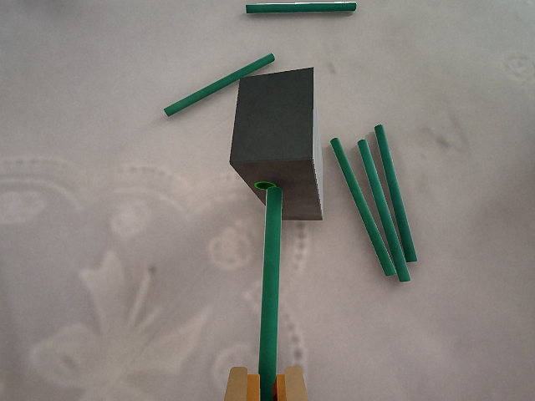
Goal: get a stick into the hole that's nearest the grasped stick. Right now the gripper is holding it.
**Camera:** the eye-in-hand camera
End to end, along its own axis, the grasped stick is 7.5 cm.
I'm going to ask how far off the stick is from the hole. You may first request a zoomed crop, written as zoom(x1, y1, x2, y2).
zoom(200, 150, 320, 270)
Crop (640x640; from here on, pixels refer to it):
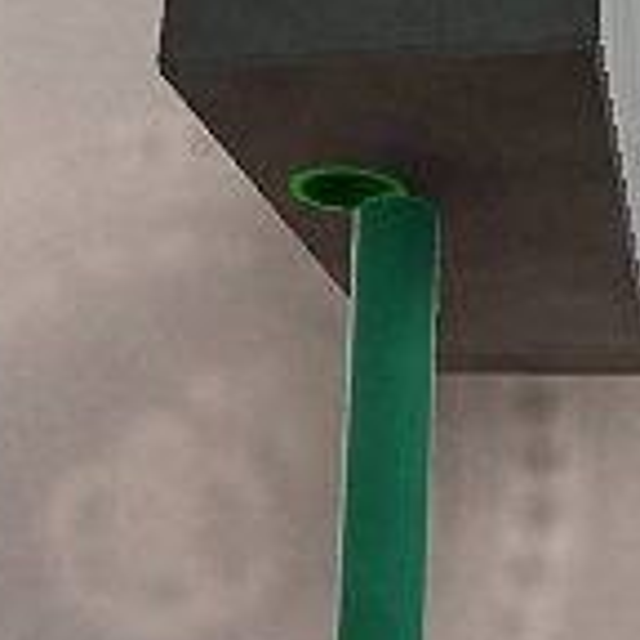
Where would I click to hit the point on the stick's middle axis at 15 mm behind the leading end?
(387, 457)
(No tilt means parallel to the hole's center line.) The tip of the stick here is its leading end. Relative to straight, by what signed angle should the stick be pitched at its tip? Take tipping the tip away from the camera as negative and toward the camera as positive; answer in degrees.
-5°
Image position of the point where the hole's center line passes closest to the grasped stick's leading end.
(346, 219)
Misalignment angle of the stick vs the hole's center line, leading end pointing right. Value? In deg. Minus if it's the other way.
-1
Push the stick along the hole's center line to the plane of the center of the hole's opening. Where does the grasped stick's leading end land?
(399, 176)
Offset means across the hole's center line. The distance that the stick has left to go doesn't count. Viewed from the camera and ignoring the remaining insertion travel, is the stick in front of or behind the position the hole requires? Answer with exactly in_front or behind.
in_front
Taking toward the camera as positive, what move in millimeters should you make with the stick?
-3.0 mm
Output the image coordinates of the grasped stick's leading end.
(397, 205)
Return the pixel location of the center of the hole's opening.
(348, 191)
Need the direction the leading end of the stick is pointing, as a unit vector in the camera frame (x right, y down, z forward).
[0.04, -0.97, 0.23]
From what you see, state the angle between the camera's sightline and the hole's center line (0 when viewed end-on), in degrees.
69
